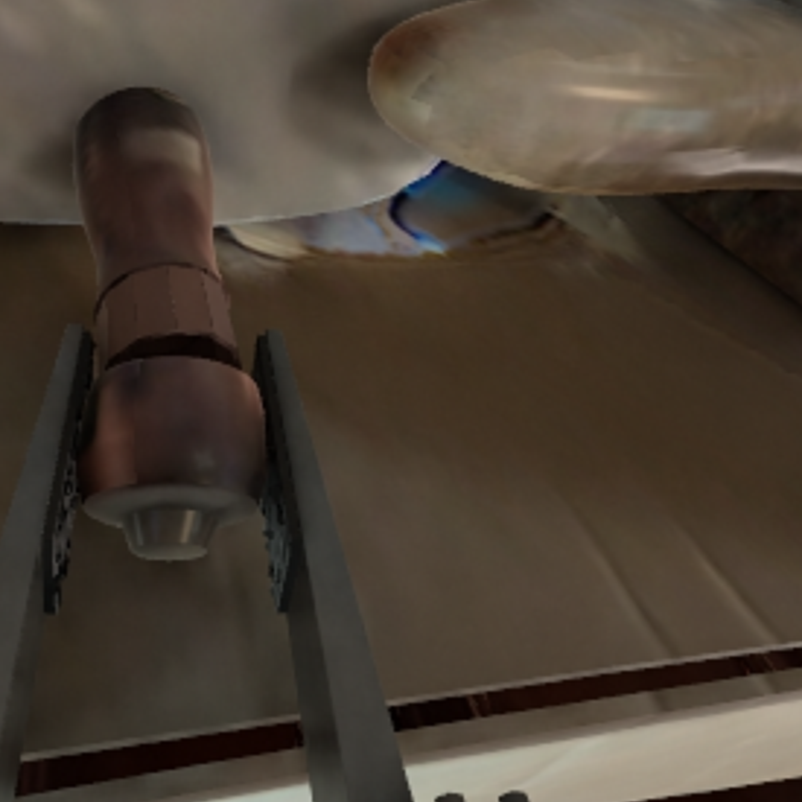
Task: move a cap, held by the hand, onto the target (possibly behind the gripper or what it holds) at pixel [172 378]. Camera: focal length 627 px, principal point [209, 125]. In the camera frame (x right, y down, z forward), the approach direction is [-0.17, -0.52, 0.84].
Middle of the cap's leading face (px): [174, 394]
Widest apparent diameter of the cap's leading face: 170 px
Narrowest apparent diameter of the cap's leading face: 71 px
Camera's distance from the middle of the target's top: 16.2 cm
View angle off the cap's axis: 68°
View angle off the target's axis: 54°
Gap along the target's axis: 5.9 mm
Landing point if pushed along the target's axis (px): [171, 372]
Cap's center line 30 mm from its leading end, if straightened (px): [193, 533]

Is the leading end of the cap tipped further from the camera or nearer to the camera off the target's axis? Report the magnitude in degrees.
Nearer, 12°

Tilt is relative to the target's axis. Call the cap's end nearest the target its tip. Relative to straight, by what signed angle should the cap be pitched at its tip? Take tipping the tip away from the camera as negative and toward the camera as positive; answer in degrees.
-12°

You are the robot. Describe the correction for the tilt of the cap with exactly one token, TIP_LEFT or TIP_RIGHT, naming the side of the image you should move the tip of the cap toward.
TIP_LEFT

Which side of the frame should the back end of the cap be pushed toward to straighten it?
Right

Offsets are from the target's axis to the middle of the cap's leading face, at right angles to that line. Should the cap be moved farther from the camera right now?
Yes
